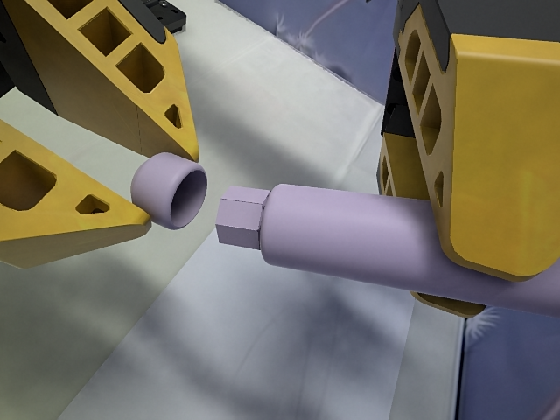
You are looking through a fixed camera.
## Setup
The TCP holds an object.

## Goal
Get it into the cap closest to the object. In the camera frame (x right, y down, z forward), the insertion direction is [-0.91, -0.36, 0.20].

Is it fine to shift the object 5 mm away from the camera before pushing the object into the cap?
Not yet. Swing the object's tail end 12.9° down in the image and 4.3° away from the camera, pivoting on its leading end. Then make that move, and push it straight in.

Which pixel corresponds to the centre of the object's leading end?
[229, 215]

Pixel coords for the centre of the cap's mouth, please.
[189, 198]

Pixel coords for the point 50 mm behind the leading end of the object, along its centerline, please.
[424, 244]

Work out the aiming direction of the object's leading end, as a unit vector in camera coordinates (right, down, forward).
[-0.96, -0.13, 0.25]

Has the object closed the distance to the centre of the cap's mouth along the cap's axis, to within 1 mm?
no

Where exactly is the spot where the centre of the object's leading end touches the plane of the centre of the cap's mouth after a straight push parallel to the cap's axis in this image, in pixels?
[182, 196]

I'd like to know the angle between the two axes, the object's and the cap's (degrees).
13.6°
